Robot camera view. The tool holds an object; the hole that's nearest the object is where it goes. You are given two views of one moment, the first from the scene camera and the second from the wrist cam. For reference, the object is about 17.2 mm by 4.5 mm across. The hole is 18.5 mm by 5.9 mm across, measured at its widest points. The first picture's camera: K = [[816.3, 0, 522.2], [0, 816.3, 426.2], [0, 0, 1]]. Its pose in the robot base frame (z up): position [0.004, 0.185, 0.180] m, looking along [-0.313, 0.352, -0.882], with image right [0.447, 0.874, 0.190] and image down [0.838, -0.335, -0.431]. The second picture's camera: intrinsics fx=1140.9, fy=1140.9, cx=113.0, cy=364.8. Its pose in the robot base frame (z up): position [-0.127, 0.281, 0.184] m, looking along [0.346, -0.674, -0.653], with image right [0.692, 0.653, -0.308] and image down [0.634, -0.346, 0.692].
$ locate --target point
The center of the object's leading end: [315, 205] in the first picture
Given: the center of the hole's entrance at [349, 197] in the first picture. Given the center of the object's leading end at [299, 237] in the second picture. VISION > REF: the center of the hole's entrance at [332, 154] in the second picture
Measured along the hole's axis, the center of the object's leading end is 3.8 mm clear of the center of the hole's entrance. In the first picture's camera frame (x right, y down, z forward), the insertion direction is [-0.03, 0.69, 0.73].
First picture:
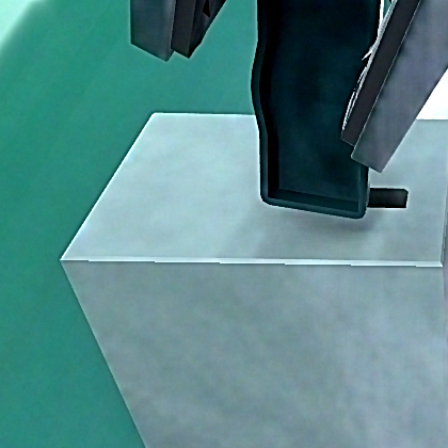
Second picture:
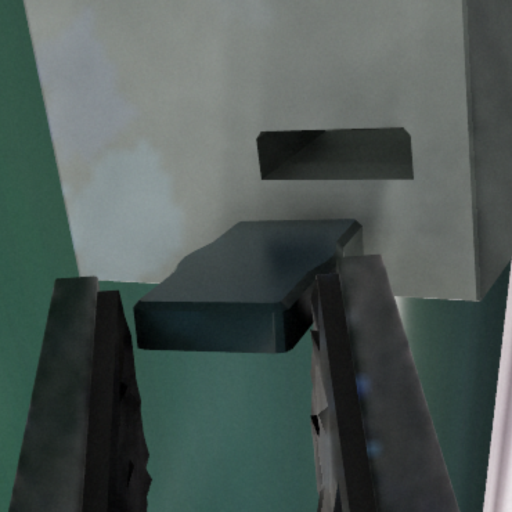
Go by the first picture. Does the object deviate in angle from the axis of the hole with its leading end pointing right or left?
left

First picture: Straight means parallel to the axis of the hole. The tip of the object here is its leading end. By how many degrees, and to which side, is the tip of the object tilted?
10° to the left

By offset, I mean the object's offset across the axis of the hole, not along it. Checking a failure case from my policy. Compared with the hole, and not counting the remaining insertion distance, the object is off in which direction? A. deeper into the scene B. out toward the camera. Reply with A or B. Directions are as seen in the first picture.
B

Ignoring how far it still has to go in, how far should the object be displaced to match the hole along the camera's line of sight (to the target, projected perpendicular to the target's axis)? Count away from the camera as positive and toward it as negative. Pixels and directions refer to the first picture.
+7.7 mm

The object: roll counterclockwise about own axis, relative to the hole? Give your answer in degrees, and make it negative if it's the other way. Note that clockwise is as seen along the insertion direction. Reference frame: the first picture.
-1

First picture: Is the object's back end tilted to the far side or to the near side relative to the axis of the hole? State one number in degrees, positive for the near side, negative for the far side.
-4

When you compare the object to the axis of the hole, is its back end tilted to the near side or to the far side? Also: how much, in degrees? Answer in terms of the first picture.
4° to the far side
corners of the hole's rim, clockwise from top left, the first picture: [294, 186], [408, 188], [405, 208], [287, 206]
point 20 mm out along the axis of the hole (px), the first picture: [331, 71]
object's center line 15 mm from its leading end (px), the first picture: [318, 104]
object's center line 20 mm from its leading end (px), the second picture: [248, 287]
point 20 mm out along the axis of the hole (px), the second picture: [256, 215]
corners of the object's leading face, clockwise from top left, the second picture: [235, 219], [364, 217], [366, 256], [238, 257]
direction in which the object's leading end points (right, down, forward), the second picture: [0.40, -0.34, 0.85]
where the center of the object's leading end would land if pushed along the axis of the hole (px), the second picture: [312, 226]
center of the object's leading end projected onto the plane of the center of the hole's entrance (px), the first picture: [319, 227]

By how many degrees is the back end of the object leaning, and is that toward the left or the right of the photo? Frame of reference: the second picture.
8°, toward the right.

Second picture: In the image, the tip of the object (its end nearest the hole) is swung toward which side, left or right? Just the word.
left
